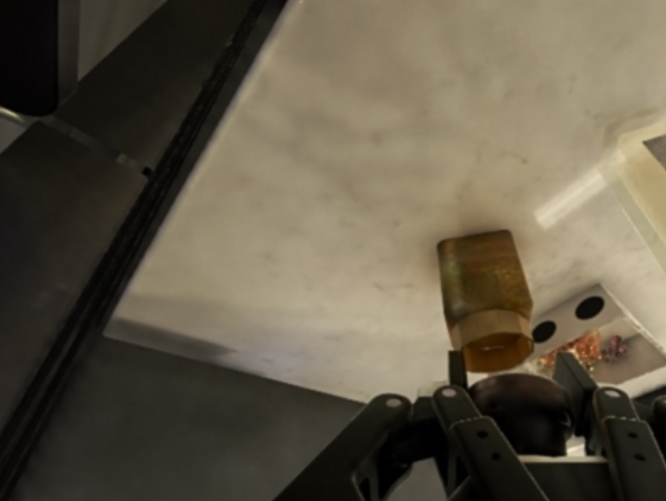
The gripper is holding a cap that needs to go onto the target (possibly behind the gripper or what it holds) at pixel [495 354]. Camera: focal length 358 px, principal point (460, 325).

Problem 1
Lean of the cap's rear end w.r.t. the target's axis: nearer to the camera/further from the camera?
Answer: nearer
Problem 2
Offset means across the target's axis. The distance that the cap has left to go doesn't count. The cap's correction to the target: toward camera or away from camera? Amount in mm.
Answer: Away from camera, 5.0 mm.
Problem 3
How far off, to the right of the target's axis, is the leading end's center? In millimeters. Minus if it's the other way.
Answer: 3.4
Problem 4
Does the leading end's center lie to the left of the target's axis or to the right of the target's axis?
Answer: right
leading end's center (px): (514, 401)
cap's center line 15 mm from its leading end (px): (516, 433)
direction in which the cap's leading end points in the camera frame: [0.04, -0.69, 0.72]
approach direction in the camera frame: [-0.14, -0.81, 0.57]
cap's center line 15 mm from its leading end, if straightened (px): (522, 436)
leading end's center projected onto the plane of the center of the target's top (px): (501, 347)
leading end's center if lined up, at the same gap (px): (507, 407)
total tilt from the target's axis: 15 degrees
